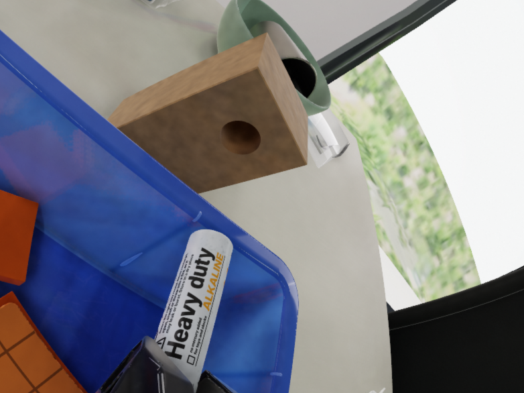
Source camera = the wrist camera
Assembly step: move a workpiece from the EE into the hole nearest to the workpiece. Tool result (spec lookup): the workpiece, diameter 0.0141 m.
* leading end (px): (211, 242)
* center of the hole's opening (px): (240, 138)
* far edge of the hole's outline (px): (235, 153)
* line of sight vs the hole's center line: 37 deg
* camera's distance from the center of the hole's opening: 14.2 cm
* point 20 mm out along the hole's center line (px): (231, 170)
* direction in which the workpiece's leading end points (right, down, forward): [0.24, -0.63, 0.74]
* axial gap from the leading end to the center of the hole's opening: 49.5 mm
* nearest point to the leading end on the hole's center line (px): (212, 233)
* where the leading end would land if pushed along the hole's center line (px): (238, 147)
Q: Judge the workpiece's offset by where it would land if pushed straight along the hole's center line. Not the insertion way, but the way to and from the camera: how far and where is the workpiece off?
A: 4.7 mm too far from the camera
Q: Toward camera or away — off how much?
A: 4.7 mm away from the camera.
